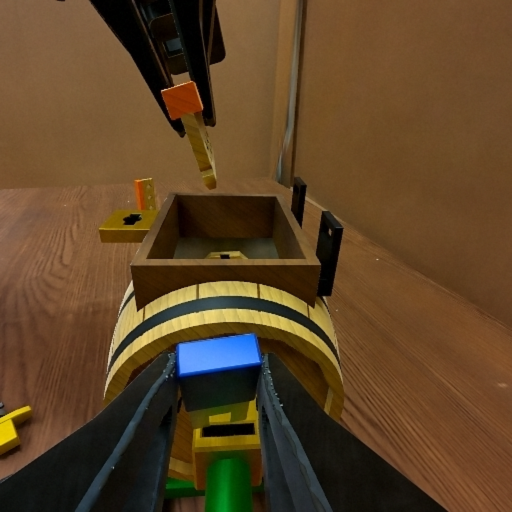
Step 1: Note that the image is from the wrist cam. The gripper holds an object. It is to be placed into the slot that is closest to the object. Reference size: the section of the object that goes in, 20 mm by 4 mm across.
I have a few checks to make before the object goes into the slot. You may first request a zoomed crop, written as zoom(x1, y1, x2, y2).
zoom(40, 230, 320, 510)
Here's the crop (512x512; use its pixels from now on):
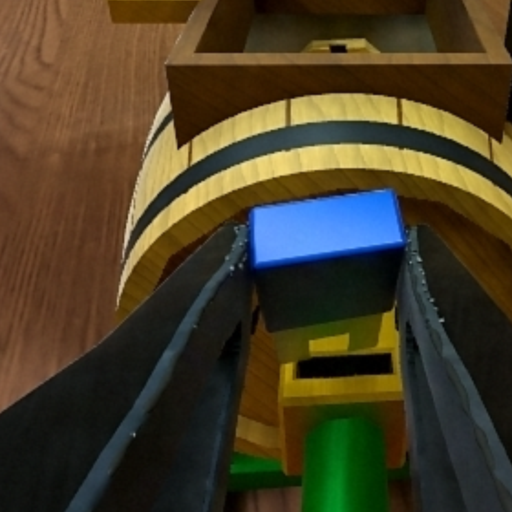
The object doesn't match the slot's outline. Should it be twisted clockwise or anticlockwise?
clockwise
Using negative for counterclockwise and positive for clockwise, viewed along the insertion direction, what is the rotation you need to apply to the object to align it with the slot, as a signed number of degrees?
+7°
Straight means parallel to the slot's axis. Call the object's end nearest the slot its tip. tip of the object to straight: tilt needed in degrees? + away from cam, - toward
-17°
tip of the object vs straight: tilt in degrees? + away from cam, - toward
+17°
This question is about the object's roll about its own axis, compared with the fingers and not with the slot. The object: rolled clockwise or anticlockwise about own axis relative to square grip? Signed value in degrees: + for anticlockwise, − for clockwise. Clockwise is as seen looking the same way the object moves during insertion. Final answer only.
10
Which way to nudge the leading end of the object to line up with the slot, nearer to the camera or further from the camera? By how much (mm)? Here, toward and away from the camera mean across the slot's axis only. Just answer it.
4.0 mm further
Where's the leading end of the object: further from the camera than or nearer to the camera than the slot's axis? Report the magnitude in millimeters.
4.0 mm nearer
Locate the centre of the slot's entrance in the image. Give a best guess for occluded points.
(344, 363)
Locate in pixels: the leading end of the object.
(328, 350)
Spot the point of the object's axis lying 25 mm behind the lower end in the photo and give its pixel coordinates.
(327, 299)
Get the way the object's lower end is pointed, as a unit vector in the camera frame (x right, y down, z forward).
[-0.08, 0.72, 0.69]
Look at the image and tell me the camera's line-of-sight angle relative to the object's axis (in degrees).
19
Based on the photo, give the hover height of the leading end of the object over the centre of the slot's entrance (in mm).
10.2
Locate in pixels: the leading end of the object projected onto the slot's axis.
(345, 332)
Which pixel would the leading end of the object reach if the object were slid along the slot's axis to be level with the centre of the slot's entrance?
(328, 381)
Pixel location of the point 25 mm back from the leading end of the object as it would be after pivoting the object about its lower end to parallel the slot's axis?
(327, 262)
